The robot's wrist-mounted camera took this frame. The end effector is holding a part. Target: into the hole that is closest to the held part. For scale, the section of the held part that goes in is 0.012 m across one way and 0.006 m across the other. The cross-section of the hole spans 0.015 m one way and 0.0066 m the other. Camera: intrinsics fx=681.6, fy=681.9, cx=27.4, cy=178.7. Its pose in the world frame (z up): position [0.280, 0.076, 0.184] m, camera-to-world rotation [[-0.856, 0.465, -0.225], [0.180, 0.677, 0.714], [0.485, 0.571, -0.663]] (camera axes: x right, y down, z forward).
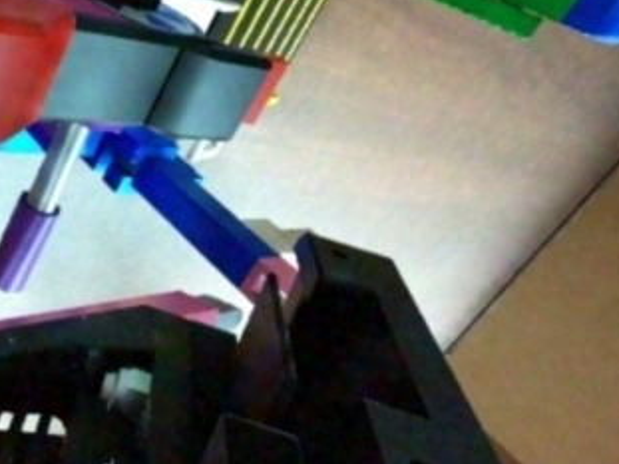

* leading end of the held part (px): (229, 309)
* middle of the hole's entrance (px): (277, 302)
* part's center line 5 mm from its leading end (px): (217, 311)
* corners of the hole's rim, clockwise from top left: (262, 274), (306, 314), (293, 332), (251, 291)
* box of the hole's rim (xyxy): [251, 274, 306, 332]
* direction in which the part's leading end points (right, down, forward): [0.83, -0.02, 0.56]
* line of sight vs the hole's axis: 34 deg
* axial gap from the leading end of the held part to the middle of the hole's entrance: 8 mm
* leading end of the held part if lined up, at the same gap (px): (260, 305)
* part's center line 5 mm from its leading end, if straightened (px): (218, 311)
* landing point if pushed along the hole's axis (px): (246, 306)
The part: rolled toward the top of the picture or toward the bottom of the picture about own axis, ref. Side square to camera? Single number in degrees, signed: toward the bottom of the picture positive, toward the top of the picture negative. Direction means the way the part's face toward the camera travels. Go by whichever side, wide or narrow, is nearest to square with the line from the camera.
29
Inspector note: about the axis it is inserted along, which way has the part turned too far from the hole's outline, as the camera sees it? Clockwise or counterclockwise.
counterclockwise
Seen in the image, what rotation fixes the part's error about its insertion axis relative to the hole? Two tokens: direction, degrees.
clockwise 23
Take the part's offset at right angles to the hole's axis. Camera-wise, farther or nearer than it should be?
Farther
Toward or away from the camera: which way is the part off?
Away from the camera
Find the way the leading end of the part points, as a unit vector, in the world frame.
[-0.85, 0.53, 0.02]
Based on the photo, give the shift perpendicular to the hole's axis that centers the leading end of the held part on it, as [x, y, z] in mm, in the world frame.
[-4.5, -6.3, 6.7]
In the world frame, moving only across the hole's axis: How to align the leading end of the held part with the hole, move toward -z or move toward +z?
+z
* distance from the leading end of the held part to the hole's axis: 10 mm
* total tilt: 4 deg
